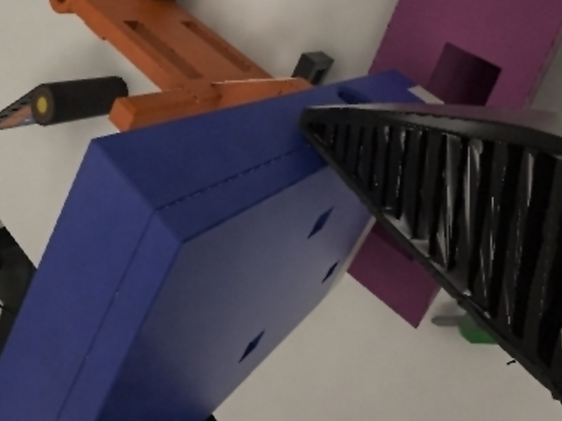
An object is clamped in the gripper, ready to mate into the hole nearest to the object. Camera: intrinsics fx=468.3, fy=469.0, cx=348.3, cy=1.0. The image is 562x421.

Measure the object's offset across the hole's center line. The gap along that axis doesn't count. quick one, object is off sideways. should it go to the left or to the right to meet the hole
to the right
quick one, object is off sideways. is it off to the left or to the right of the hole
to the left
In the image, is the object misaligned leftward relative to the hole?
Yes
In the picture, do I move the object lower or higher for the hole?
Move it higher in the picture.
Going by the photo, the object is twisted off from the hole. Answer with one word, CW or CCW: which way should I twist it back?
CCW
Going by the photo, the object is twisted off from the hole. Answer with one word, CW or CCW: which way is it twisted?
CW
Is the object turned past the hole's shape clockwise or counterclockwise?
clockwise
